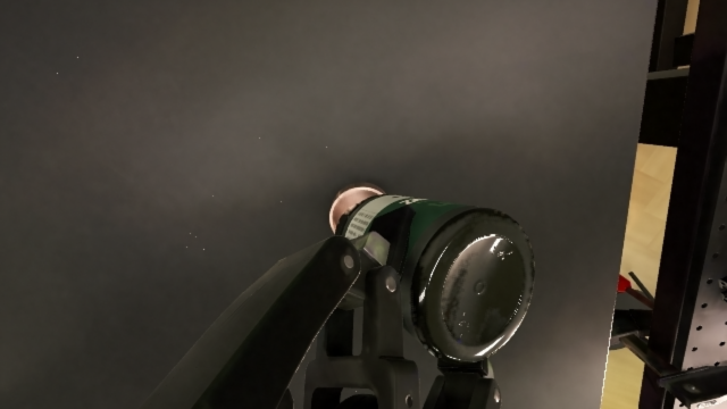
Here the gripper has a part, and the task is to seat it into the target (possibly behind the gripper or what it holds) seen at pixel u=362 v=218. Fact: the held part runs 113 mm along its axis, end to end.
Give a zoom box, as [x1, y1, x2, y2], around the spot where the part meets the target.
[190, 119, 480, 409]
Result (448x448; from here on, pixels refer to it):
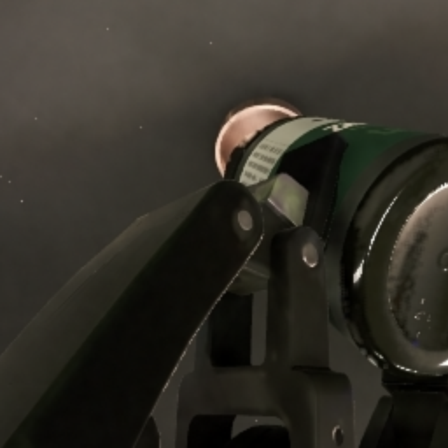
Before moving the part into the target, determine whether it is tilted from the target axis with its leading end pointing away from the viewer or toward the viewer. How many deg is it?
10 degrees away
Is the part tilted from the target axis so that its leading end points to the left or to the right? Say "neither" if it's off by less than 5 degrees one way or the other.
Left
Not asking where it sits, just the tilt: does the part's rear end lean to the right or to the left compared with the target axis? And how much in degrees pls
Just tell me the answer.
23 degrees right
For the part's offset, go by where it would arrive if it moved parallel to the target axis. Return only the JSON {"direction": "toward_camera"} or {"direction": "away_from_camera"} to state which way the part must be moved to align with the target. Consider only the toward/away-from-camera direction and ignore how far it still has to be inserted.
{"direction": "toward_camera"}
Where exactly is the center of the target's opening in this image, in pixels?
[265, 153]
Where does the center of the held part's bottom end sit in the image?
[269, 176]
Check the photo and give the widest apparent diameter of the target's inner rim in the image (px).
92
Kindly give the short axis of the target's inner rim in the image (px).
85
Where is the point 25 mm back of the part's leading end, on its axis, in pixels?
[293, 187]
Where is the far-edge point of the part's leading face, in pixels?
[277, 221]
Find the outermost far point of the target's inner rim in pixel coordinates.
[269, 195]
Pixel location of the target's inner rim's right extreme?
[311, 149]
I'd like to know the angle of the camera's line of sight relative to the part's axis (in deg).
28
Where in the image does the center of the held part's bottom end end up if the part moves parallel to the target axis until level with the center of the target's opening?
[268, 161]
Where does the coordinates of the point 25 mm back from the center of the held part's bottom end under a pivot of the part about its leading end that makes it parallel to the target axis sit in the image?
[272, 200]
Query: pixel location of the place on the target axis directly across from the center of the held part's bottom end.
[266, 167]
